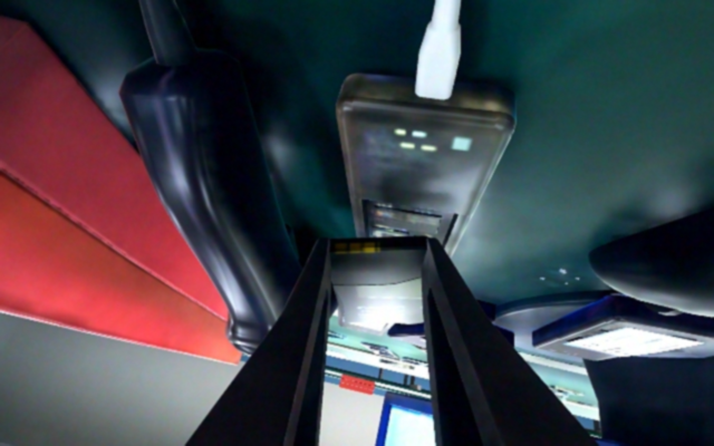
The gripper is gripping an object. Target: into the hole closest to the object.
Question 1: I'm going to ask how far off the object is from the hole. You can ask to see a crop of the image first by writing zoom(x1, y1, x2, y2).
zoom(280, 70, 570, 360)
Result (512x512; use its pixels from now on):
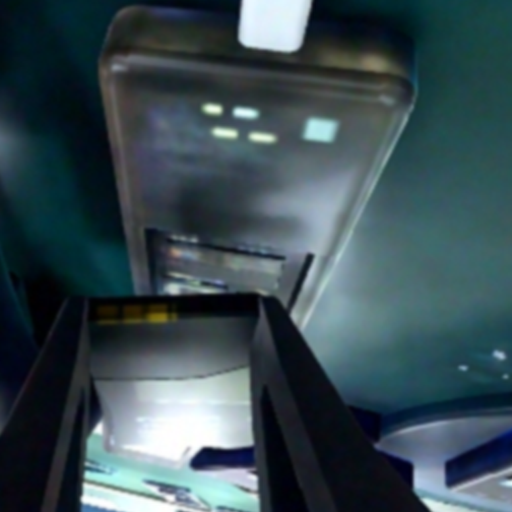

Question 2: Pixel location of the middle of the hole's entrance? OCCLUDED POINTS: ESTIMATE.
[220, 295]

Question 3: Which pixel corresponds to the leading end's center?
[173, 364]

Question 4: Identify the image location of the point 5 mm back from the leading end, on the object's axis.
[173, 384]

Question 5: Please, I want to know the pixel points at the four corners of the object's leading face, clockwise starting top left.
[77, 294], [262, 289], [243, 415], [109, 417]

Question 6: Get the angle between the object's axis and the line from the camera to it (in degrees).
60.5 degrees

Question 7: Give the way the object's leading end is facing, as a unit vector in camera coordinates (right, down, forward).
[0.02, -0.78, 0.63]

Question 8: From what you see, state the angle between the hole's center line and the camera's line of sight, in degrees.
65.0 degrees

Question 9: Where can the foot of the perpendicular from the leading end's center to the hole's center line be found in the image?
[204, 386]

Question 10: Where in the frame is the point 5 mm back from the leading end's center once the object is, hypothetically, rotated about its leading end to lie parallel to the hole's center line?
[168, 386]

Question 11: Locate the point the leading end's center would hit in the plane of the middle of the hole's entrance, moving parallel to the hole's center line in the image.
[192, 268]

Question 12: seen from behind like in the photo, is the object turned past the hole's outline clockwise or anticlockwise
anticlockwise

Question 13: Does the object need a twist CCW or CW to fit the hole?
It needs a 1.8° twist CW.

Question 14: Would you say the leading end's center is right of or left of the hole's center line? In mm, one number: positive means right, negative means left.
-7.8

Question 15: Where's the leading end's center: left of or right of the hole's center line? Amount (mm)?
Left, 7.8 mm

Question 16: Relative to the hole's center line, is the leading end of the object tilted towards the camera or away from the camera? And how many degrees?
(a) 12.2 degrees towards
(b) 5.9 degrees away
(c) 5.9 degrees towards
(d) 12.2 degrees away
d

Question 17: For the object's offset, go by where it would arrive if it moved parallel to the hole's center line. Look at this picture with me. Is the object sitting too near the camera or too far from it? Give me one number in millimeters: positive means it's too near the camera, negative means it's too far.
+11.9 mm

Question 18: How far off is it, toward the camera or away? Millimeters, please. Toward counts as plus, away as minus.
+11.9 mm
